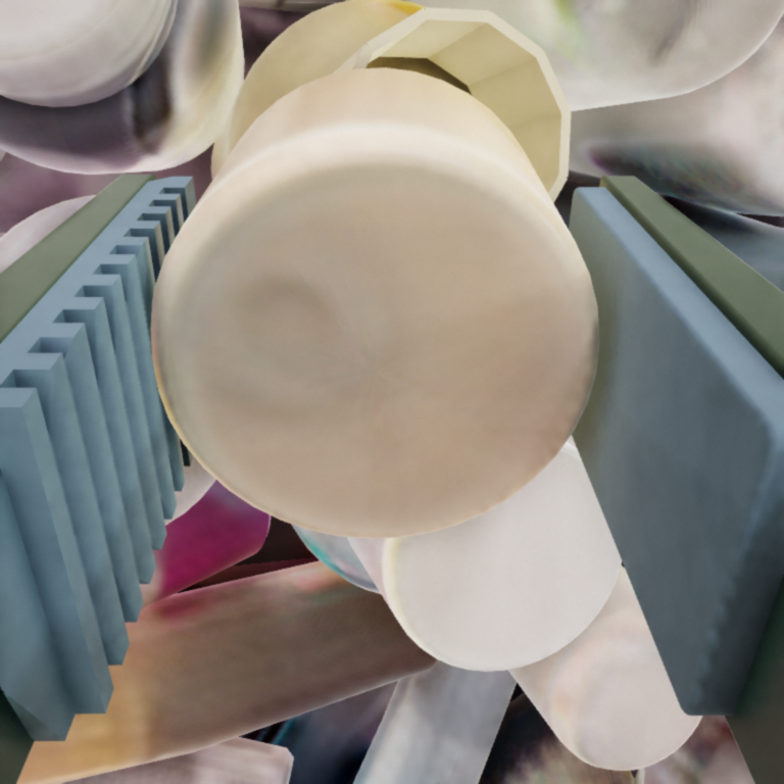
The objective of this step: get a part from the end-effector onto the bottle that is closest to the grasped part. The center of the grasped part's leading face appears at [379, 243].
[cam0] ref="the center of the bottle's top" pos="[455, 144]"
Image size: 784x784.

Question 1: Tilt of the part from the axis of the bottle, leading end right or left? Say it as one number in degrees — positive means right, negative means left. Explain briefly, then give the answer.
Leading end at [379, 243]
30 mm back along its center line: [381, 360]
If it were straight, that would be at [457, 265]
The difference has a component of 69.2 px left
At about 11.29 px/mm, that's 69.2 / 11.29 = 6.1 mm
Its back end leans asin(6.1 / 30) = 12° that way, so its leading end points right
Answer: 12

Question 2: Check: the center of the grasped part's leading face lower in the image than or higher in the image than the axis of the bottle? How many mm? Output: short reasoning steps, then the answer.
Leading end at [379, 243], bottle at [455, 144]
Gap along the axis ≈ 10.8 mm
Pushed straight on, it lands at [361, 238]
Its miss has a component of 94.7 px down in the image
Scale that way ≈ 7.73 px/mm
Offset = 94.7 / 7.73 = 12.3 mm
Answer: 12.3 mm lower

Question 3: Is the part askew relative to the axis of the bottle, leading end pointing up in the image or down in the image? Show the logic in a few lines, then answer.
Leading end at [379, 243]
30 mm back along its center line: [381, 360]
If it were straight, that would be at [457, 265]
The difference has a component of 95.2 px down in the image
At about 11.63 px/mm, that's 95.2 / 11.63 = 8.2 mm
Its back end leans asin(8.2 / 30) = 16° that way, so its leading end points up in the image
Answer: Up

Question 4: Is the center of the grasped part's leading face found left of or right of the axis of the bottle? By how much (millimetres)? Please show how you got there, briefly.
Leading end at [379, 243], bottle at [455, 144]
Gap along the axis ≈ 10.8 mm
Pushed straight on, it lands at [361, 238]
Its miss has a component of 93.4 px left
Scale that way ≈ 7.24 px/mm
Offset = 93.4 / 7.24 = 12.9 mm
Answer: 12.9 mm left

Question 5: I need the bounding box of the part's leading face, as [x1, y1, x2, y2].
[213, 68, 543, 385]

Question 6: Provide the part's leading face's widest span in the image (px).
330

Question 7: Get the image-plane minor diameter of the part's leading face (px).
317

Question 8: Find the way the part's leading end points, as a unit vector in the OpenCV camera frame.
[-0.02, -0.50, 0.86]

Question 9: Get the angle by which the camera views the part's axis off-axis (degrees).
19
